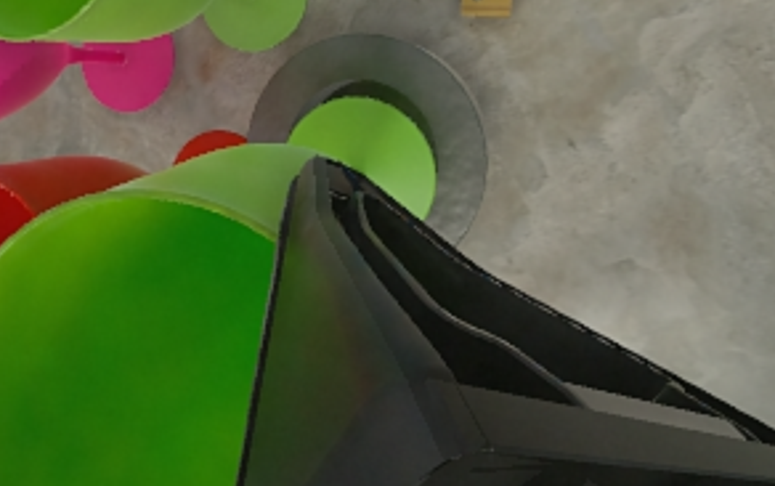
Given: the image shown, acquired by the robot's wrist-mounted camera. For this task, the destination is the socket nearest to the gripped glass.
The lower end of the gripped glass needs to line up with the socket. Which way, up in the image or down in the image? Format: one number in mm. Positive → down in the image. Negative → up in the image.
-5.0
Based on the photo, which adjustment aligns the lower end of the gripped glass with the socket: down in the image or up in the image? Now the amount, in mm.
up, 5.0 mm
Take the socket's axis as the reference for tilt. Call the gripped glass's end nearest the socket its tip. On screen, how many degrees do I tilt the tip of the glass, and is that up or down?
4.1°, down
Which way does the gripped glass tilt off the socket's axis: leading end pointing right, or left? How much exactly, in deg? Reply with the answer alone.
left, 4.0°
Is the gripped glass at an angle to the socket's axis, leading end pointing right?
no
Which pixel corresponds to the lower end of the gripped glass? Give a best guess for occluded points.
(356, 174)
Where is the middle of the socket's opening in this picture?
(358, 157)
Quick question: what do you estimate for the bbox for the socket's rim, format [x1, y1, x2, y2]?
[286, 79, 437, 236]
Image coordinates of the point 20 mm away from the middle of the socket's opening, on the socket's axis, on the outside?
(347, 164)
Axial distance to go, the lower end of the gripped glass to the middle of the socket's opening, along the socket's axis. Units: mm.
Unclear at this size: roughly 13 to 41 mm. A closer look would help.
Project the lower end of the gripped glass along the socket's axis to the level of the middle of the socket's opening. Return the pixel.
(366, 167)
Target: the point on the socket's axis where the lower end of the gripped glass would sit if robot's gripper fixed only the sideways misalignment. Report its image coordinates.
(348, 163)
